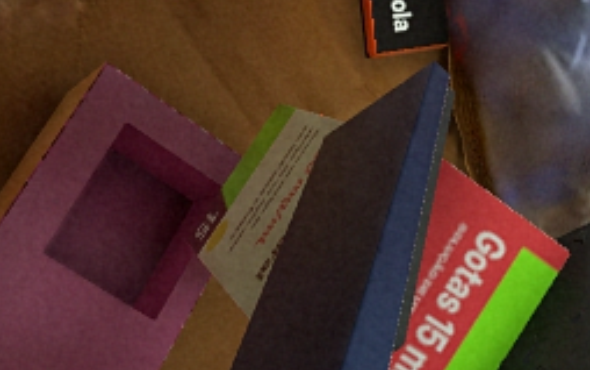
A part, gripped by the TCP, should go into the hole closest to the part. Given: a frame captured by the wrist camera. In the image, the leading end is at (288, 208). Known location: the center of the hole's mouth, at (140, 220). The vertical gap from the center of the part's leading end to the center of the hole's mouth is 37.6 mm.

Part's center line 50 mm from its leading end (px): (356, 253)
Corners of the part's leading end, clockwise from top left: (279, 101), (385, 177), (296, 312), (184, 241)
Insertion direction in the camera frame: [-0.49, 0.17, 0.85]
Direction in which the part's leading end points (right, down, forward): [-0.32, -0.10, 0.94]
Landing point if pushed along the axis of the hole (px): (227, 222)
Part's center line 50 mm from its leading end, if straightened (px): (398, 182)
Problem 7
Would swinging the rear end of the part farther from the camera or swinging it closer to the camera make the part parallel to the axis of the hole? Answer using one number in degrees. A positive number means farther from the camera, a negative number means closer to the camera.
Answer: 14.0
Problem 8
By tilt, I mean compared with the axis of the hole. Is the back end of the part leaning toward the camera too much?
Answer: Yes
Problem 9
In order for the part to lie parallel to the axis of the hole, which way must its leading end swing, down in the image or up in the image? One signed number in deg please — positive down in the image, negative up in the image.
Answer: 12.7
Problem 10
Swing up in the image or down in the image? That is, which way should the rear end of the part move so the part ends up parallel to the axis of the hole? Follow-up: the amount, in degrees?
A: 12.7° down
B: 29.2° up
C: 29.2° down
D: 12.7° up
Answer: D
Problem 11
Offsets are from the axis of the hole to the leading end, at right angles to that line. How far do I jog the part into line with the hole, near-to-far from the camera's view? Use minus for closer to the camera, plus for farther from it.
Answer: -23 mm
